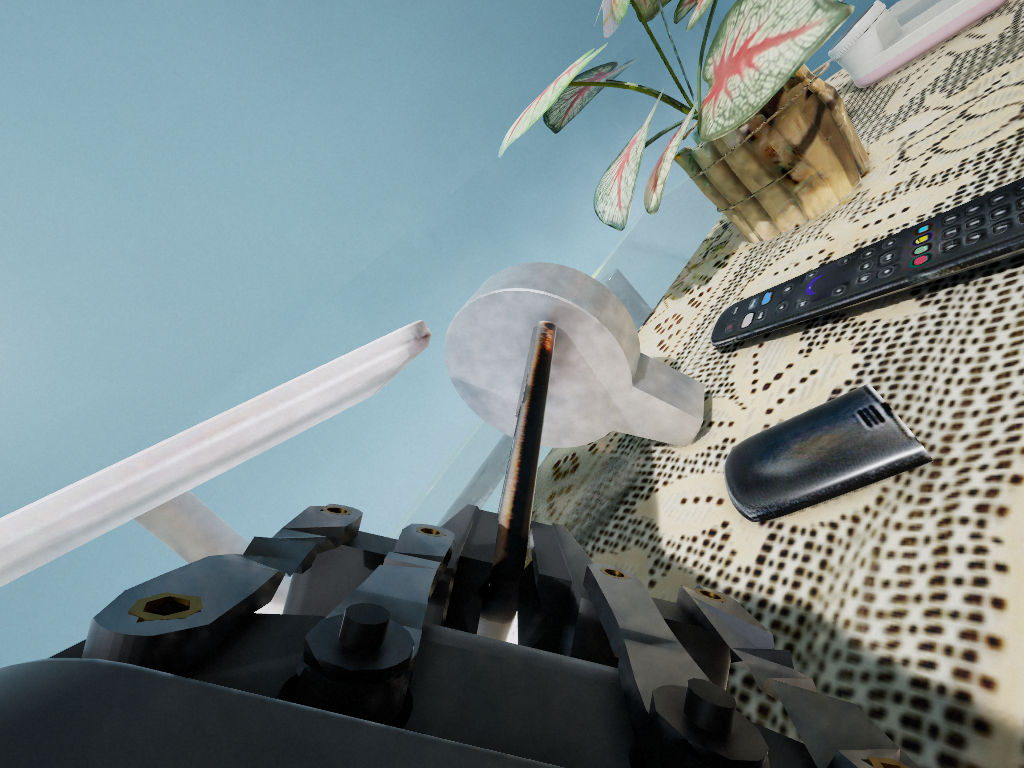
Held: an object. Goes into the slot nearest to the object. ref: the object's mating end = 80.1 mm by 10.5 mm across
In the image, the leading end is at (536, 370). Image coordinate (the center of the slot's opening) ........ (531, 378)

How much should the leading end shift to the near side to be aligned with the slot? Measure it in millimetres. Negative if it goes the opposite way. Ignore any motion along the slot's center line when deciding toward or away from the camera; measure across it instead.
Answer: -10.7

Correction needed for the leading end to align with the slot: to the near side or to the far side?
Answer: far side

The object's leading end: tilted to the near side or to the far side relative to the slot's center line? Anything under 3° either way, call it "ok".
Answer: far side

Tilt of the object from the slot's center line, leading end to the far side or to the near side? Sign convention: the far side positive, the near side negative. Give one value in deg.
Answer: 7
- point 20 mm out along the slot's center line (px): (521, 397)
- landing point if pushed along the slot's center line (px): (537, 367)
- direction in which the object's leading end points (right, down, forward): [0.15, -0.59, 0.79]
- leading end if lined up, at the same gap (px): (530, 381)
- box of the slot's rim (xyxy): [515, 326, 550, 421]
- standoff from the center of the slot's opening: 3.6 mm

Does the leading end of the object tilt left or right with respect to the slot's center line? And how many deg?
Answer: left, 10°

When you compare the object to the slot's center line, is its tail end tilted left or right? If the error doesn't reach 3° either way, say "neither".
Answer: right
